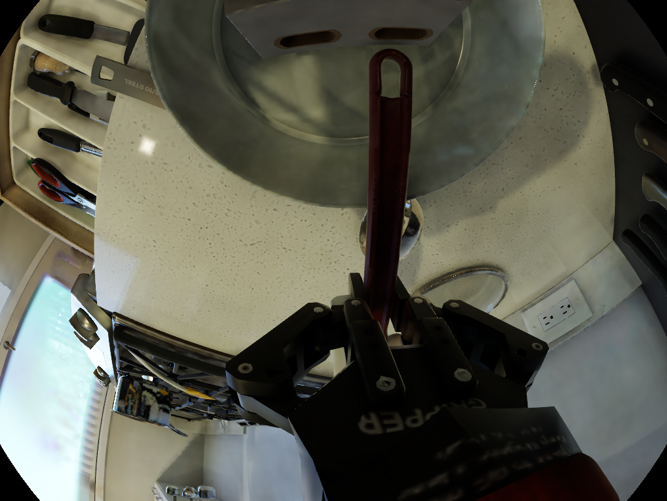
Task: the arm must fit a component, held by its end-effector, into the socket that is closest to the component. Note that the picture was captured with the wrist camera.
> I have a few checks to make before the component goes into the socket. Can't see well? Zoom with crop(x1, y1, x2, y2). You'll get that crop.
crop(260, 0, 490, 230)
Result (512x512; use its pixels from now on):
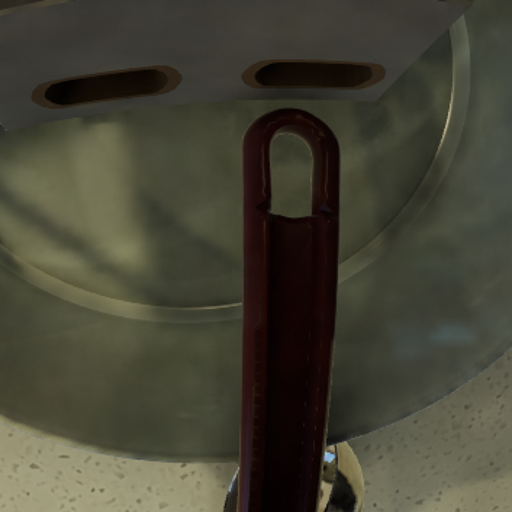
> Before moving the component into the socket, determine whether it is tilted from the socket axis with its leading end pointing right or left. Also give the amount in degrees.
Right, 8°
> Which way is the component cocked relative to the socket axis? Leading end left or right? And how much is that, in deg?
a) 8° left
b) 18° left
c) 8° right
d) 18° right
c
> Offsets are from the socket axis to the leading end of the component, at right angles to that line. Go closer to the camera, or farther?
Closer.
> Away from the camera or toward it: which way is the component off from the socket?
away
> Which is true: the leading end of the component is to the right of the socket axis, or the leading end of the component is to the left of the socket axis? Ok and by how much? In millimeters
Left, 6 mm
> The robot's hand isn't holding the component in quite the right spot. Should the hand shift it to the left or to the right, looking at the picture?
It should shift it to the right.
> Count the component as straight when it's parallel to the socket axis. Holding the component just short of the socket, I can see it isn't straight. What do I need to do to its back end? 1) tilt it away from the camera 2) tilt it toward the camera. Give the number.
2
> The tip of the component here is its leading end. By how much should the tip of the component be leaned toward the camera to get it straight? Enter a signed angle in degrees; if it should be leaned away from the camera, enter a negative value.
-3°
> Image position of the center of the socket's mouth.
[314, 75]
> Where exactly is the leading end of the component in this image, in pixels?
[291, 108]
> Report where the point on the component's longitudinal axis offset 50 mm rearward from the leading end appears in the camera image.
[287, 338]
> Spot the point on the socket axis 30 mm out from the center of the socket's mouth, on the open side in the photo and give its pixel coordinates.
[336, 218]
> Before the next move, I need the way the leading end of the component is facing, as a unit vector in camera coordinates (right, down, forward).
[0.00, -0.90, -0.43]
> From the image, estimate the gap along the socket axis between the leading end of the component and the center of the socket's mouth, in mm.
3 mm
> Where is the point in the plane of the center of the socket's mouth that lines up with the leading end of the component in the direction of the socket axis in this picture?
[289, 96]
